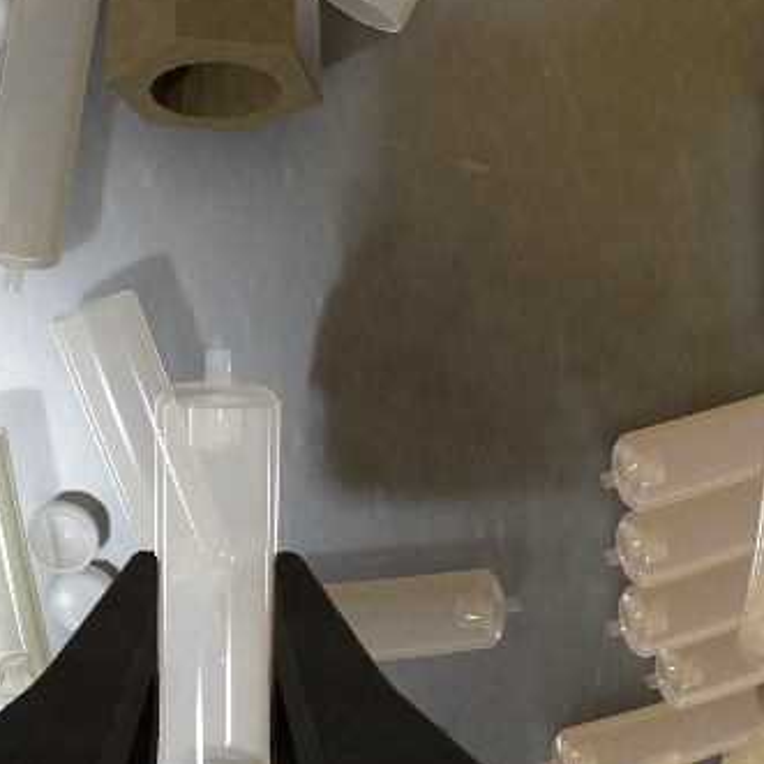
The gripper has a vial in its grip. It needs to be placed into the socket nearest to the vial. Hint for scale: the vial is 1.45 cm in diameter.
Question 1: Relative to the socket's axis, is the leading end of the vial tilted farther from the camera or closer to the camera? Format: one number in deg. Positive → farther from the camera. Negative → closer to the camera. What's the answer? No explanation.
-14.1

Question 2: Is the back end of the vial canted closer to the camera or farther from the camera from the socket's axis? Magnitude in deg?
14.1 degrees farther

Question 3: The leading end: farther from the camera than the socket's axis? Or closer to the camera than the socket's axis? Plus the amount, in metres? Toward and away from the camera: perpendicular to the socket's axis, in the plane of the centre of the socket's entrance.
0.0031 m closer

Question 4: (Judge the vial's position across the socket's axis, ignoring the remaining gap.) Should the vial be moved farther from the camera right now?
Yes

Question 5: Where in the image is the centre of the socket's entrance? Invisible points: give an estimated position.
(215, 92)

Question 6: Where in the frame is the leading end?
(218, 350)

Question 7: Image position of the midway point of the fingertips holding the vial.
(216, 588)

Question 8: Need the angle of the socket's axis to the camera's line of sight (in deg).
64.1

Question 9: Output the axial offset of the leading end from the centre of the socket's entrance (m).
0.0338

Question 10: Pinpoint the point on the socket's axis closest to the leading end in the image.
(213, 354)

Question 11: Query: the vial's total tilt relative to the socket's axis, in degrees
14.1
